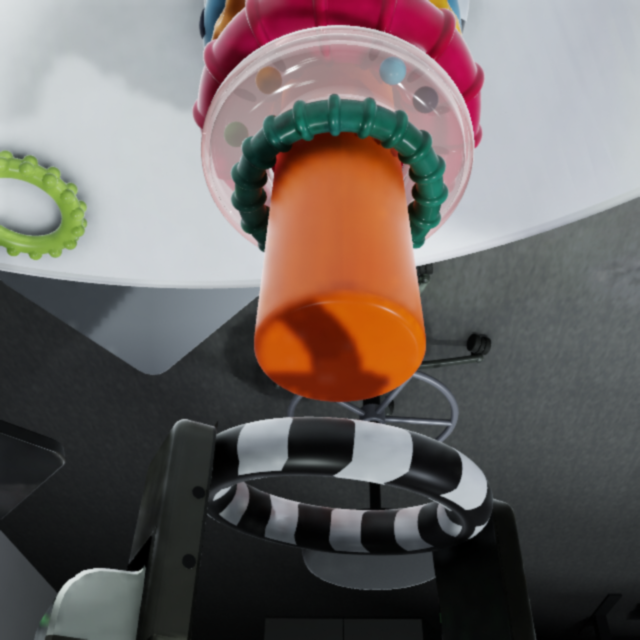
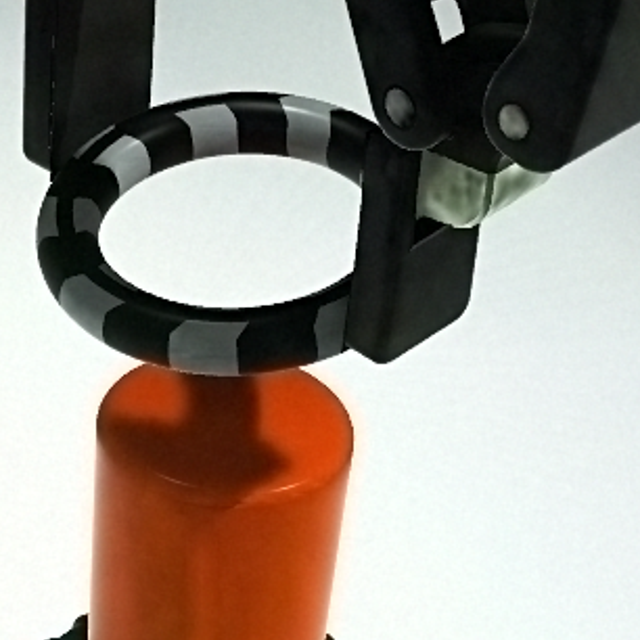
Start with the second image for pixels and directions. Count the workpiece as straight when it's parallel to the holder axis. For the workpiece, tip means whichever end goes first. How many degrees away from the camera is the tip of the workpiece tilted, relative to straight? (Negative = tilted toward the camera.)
8°

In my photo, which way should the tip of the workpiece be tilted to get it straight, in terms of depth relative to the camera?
Toward the camera

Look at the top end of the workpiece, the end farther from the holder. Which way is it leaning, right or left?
Left

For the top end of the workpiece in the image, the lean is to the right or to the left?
left

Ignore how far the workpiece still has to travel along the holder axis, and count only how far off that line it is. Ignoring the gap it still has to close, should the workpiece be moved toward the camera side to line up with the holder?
Yes

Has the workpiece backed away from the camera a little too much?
Yes

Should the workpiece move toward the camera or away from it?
toward
